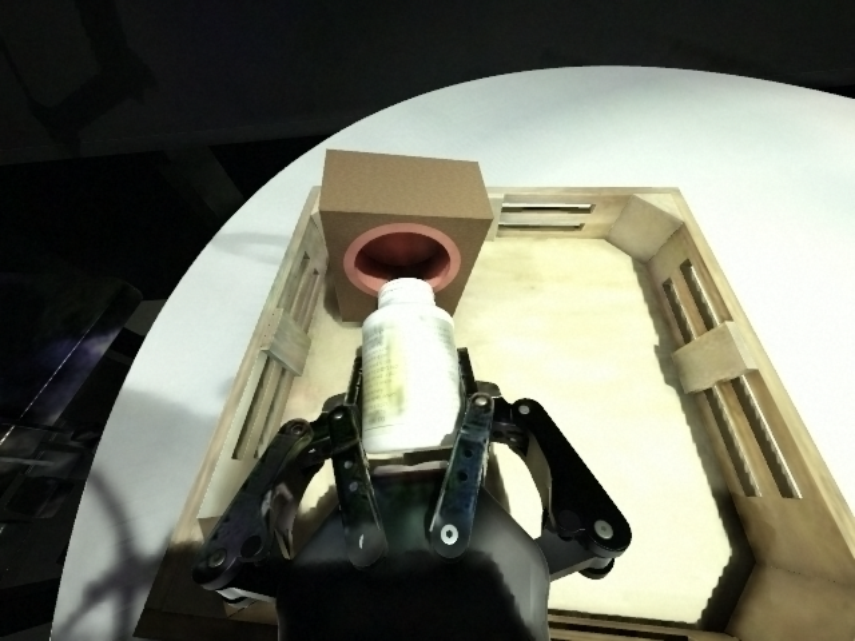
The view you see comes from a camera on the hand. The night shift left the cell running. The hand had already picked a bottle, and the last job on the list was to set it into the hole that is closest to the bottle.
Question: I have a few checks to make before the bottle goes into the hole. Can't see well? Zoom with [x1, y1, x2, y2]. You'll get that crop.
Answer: [230, 200, 530, 500]
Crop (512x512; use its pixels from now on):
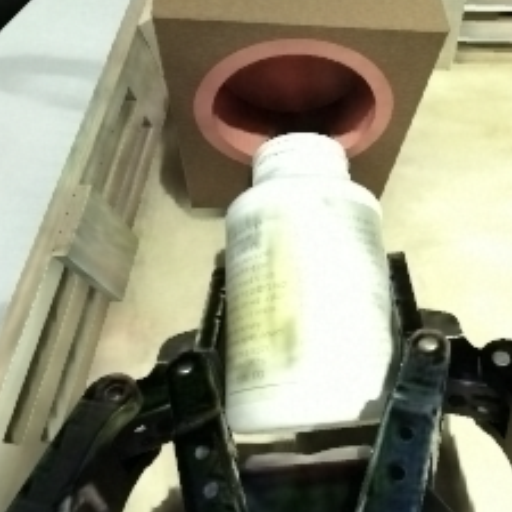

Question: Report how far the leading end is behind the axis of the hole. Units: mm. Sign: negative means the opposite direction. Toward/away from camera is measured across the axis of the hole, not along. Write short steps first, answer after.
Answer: Leading end at (300, 157), hole at (295, 115)
Gap along the axis ≈ 2.5 mm
Pushed straight in, it lands at (299, 152)
Its miss has a component of 36.6 px away from the viewer
Scale that way ≈ 1.7 px/mm
Offset = 36.6 / 1.7 = 21.5 mm
Final answer: 21.5

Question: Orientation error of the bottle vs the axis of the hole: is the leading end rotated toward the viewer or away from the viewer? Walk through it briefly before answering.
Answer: Leading end at (300, 157)
50 mm back along its center line: (308, 284)
If it were straight, that would be at (308, 280)
The difference has a component of 4.2 px away from the viewer
At about 1.1 px/mm, that's 4.2 / 1.1 = 3.8 mm
Its rear end leans asin(3.8 / 50) = 4° that way, so its leading end points toward the viewer
Final answer: Toward
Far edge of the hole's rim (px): (298, 162)
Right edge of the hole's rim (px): (375, 111)
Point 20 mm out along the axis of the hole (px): (298, 163)
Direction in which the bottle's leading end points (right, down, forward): [-0.09, -0.90, 0.43]
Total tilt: 4 degrees
